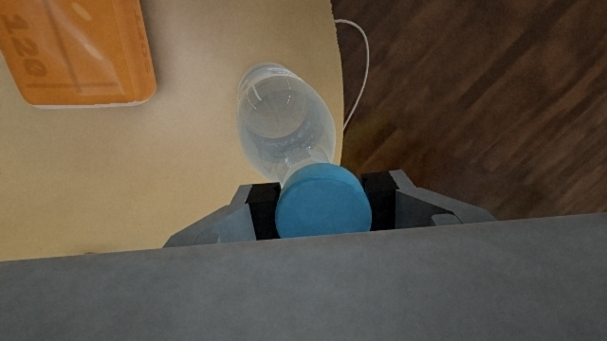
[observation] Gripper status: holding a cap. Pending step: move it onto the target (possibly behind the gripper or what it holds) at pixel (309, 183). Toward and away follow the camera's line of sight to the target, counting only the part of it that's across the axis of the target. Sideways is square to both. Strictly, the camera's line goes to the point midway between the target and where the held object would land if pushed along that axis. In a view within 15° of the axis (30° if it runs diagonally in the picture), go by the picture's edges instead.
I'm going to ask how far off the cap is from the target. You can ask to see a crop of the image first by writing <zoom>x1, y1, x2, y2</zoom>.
<zoom>250, 90, 420, 260</zoom>
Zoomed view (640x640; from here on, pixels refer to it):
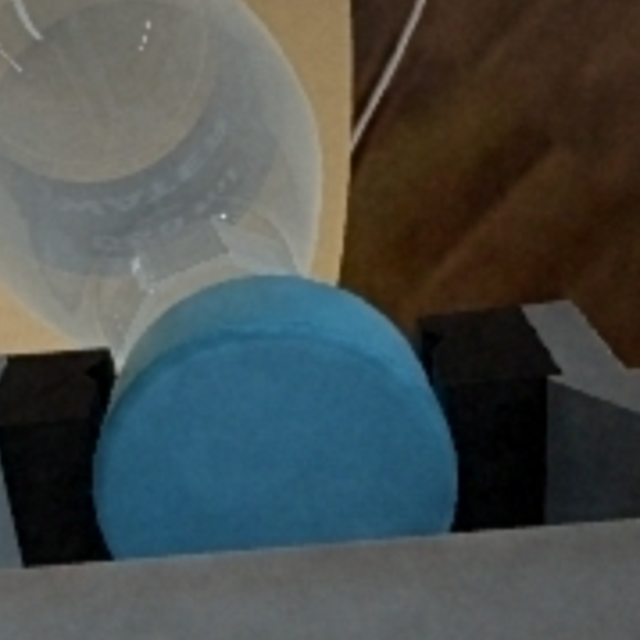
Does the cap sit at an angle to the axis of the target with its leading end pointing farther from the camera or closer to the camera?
Farther
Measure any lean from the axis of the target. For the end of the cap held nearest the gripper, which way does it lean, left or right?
left
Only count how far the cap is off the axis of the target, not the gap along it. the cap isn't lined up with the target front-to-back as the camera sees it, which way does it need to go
back, away from the camera
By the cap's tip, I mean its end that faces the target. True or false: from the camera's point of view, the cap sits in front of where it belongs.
True
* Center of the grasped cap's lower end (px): [269, 423]
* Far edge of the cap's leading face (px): [325, 554]
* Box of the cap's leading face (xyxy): [111, 270, 429, 562]
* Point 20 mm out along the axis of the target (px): [266, 443]
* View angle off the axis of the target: 31.1°
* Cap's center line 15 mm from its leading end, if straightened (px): [315, 516]
